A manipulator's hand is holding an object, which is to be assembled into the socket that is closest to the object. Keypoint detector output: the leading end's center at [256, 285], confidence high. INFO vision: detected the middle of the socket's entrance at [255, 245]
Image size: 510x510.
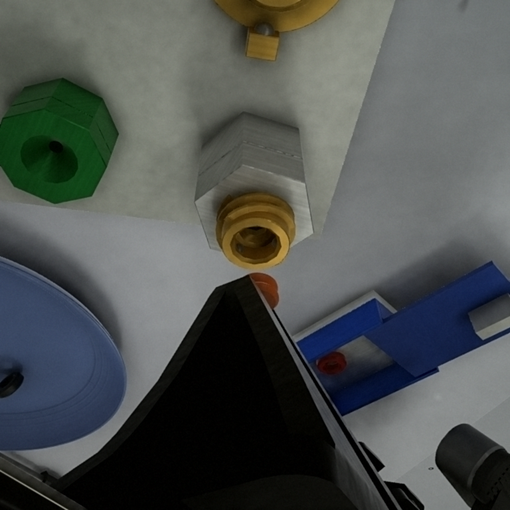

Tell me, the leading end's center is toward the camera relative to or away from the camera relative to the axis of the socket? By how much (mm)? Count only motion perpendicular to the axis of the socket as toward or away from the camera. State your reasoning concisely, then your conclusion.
Leading end at [256, 285], socket at [255, 245]
Gap along the axis ≈ 11.4 mm
Pushed straight in, it lands at [256, 258]
Its miss has a component of 12.7 px away from the camera
Scale that way ≈ 2.54 px/mm
Offset = 12.7 / 2.54 = 5.0 mm
=> Away, 5.0 mm
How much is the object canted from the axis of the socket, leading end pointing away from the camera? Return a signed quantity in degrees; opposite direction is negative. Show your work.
If it were straight, the object would be seen about 45° from end-on
It's seen about 44° from end-on
Its back end leans 45 - 44 = 1° toward the camera, so its leading end points away from the camera
=> 1
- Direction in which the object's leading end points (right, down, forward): [-0.05, -0.65, 0.76]
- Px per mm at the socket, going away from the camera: 2.6
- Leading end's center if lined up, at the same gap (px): [255, 272]
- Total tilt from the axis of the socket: 3°
